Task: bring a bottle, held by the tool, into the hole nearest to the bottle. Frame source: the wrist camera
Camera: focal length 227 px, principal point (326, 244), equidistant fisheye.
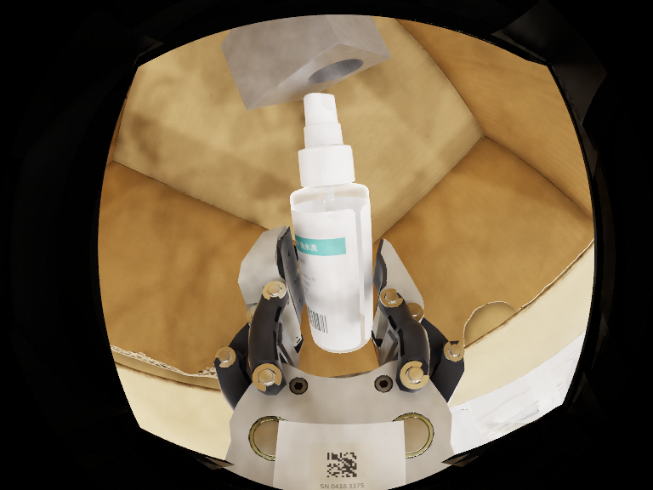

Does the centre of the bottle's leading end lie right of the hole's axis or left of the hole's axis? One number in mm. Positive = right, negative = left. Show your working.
Leading end at (318, 95), hole at (335, 71)
Gap along the axis ≈ 7.1 mm
Pushed straight in, it lands at (313, 83)
Its miss has a component of 25.4 px left
Scale that way ≈ 2.11 px/mm
Offset = 25.4 / 2.11 = 12.0 mm
Answer: -12.0
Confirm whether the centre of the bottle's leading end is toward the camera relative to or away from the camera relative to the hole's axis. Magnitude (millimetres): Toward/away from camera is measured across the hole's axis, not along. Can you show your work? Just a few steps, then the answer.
Leading end at (318, 95), hole at (335, 71)
Gap along the axis ≈ 7.1 mm
Pushed straight in, it lands at (313, 83)
Its miss has a component of 3.4 px away from the camera
Scale that way ≈ 0.54 px/mm
Offset = 3.4 / 0.54 = 6.3 mm
Answer: Away, 6.3 mm
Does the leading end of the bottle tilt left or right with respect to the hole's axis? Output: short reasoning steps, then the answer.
Leading end at (318, 95)
50 mm back along its center line: (329, 193)
If it were straight, that would be at (354, 186)
The difference has a component of 24.7 px left
At about 1.97 px/mm, that's 24.7 / 1.97 = 12.5 mm
Its back end leans asin(12.5 / 50) = 14° that way, so its leading end points right
Answer: Right
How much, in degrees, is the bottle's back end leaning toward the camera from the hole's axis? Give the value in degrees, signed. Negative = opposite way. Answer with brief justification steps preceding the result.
If it were straight, the bottle would be seen about 78° from end-on
It's seen about 72° from end-on
Its back end leans 78 - 72 = 6° toward the camera, so its leading end points away from the camera
Answer: 6
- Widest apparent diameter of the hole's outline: 58 px
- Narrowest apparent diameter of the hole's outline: 16 px
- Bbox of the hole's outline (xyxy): [308, 58, 363, 83]
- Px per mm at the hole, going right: 2.2
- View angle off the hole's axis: 74°
